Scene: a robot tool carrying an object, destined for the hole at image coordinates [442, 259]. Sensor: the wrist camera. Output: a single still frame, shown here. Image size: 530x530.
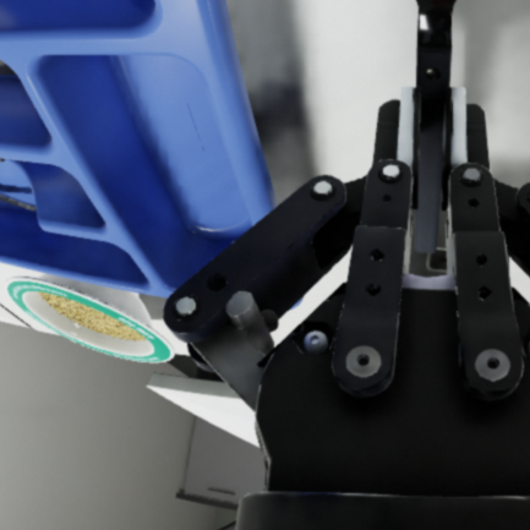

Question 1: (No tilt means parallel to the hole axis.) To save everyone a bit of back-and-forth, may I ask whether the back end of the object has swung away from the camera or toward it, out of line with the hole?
Away
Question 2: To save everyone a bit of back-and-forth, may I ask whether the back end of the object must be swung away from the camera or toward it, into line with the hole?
Toward
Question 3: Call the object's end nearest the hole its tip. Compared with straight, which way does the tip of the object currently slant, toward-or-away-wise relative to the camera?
Toward the camera
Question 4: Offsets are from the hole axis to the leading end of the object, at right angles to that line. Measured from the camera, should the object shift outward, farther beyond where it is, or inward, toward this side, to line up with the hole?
Inward
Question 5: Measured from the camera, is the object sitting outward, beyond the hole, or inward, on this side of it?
Outward
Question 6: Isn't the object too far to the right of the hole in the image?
No
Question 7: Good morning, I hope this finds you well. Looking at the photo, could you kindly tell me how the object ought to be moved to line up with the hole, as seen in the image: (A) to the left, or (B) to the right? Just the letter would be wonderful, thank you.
B
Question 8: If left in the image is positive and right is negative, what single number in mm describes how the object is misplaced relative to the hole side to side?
+8 mm
